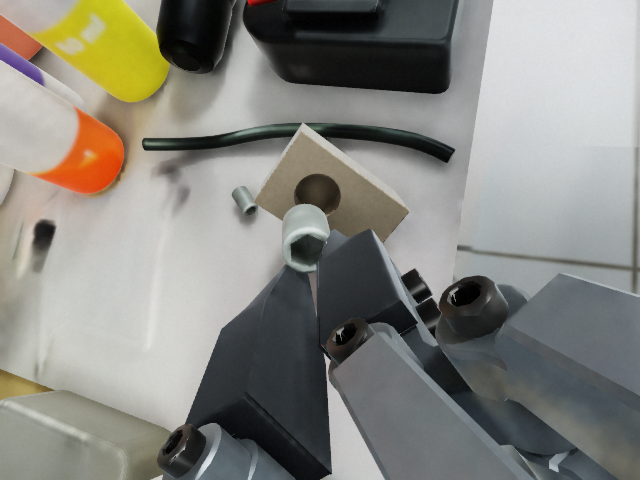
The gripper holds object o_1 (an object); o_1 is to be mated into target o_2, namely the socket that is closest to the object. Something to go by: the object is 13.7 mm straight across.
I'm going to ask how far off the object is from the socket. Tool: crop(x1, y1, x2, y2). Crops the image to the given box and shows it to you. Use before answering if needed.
crop(230, 130, 370, 270)
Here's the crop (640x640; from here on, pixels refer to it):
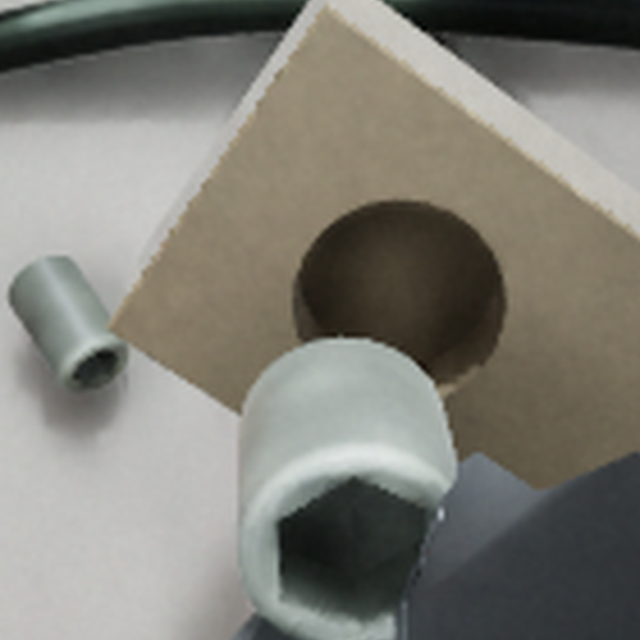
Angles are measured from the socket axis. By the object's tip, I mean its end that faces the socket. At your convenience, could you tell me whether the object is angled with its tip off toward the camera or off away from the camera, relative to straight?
Toward
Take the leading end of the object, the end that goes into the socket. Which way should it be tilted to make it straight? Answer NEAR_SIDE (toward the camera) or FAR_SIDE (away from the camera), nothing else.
FAR_SIDE
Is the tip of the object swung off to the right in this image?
No.
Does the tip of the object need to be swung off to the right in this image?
Yes.
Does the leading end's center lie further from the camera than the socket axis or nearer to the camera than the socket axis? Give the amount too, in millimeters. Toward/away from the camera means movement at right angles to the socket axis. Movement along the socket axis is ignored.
Further, 1.9 mm
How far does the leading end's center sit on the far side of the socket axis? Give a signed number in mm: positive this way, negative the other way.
1.9
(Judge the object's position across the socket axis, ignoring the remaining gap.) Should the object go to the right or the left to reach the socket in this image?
The right
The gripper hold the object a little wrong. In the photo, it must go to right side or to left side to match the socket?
Right side
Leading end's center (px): (342, 430)
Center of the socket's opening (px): (399, 305)
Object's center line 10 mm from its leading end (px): (350, 499)
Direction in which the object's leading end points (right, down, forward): [-0.08, -0.46, 0.88]
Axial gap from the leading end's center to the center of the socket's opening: 22.9 mm
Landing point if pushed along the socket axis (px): (346, 328)
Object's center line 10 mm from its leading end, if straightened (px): (339, 487)
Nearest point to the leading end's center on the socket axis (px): (405, 402)
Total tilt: 6 degrees
